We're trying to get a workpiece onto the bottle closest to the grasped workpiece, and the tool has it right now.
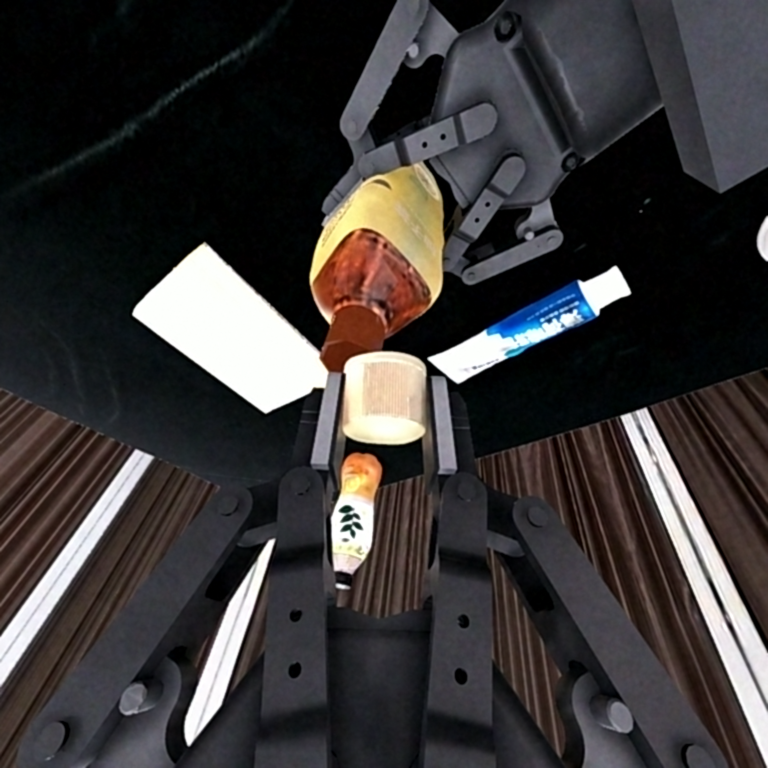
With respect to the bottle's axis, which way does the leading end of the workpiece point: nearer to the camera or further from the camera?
Nearer

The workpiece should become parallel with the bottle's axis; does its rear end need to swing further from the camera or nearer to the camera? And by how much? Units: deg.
15° nearer

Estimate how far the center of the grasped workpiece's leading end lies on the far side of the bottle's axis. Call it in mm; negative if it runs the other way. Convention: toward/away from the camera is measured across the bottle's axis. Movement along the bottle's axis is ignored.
-4.8

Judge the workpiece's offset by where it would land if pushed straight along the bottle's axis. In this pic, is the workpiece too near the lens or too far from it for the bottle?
Too near

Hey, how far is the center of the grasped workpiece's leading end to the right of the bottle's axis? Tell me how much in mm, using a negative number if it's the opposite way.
14.9

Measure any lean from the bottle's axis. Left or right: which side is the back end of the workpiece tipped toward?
Right

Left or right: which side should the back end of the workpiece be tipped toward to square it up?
Left
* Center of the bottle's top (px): [348, 361]
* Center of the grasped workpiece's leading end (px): [385, 369]
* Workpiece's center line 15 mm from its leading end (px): [384, 405]
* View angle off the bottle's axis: 45°
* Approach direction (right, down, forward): [0.13, -0.73, 0.67]
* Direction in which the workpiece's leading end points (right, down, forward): [0.03, -0.89, 0.45]
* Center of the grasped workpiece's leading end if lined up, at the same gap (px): [346, 369]
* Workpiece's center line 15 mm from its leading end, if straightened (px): [380, 399]
